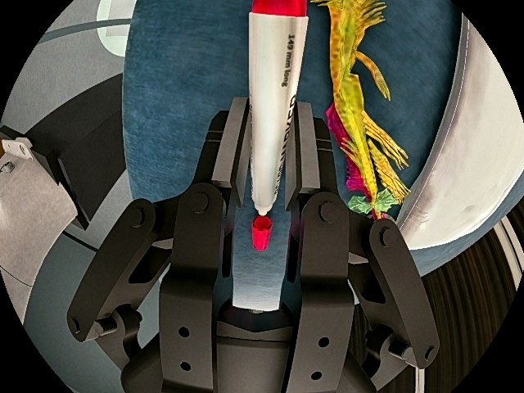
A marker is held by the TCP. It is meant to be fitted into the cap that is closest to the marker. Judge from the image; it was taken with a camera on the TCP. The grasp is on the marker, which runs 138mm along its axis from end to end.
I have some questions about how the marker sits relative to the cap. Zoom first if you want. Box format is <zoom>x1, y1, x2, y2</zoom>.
<zoom>210, 170, 310, 270</zoom>
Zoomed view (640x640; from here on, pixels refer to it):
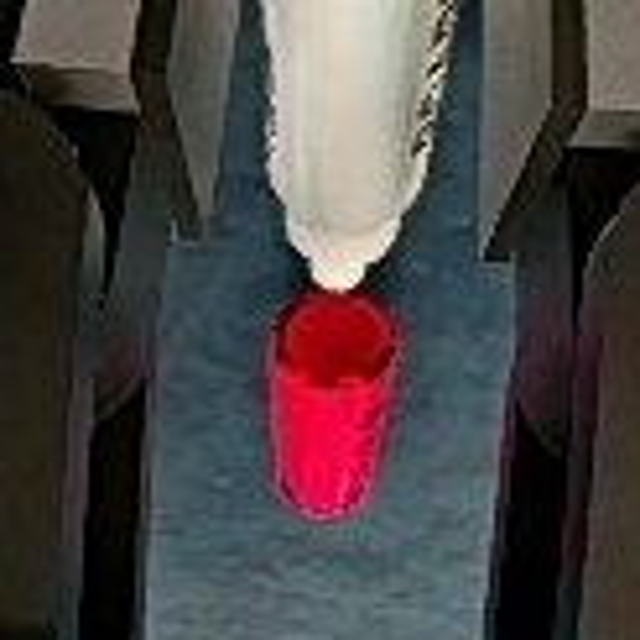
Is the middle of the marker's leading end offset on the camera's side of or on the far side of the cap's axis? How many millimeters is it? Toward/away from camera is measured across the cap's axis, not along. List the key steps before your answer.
Leading end at (335, 289), cap at (332, 338)
Gap along the axis ≈ 14.3 mm
Pushed straight in, it lands at (330, 355)
Its miss has a component of 17.4 px towards the camera
Scale that way ≈ 6.22 px/mm
Offset = 17.4 / 6.22 = 2.8 mm
=> Camera's side, 2.8 mm
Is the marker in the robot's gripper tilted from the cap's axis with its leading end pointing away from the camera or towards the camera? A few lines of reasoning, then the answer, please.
If it were straight, the marker would be seen about 37° from end-on
It's seen about 23° from end-on
Its tail end leans 37 - 23 = 14° towards the camera, so its leading end points away from the camera
=> Away
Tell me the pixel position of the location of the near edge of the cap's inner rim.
(329, 378)
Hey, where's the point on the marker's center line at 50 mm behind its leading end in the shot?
(355, 58)
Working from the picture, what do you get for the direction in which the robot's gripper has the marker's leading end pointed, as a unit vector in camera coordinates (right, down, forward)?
[-0.03, 0.48, 0.87]
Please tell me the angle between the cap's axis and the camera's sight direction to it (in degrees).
35°
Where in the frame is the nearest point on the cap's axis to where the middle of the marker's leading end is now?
(337, 271)
